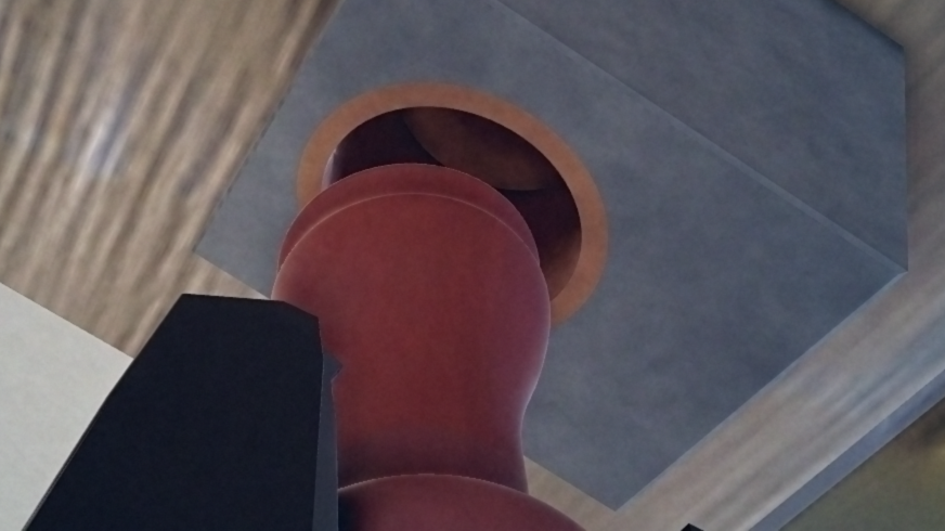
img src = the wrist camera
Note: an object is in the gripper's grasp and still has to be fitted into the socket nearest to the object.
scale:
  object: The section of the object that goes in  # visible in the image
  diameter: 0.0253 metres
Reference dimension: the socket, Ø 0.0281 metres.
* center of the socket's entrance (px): (448, 222)
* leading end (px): (408, 272)
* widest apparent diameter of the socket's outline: 269 px
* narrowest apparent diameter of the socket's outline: 206 px
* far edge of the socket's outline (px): (408, 310)
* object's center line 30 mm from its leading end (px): (416, 494)
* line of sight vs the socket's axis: 40 degrees
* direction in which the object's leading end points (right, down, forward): [-0.04, -0.52, 0.85]
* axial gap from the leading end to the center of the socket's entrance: 0.0133 m
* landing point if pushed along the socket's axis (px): (445, 193)
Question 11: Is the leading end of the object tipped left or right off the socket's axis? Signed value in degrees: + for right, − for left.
-15
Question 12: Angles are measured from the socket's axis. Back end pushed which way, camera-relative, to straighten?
Away from the camera.
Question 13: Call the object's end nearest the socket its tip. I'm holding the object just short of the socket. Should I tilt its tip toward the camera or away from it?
Toward the camera.
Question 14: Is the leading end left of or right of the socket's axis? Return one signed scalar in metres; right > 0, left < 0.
-0.0016
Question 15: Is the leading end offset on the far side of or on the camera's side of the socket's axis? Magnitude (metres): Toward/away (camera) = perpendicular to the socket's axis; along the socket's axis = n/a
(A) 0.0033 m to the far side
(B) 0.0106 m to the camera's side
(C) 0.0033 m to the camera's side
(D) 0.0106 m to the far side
C
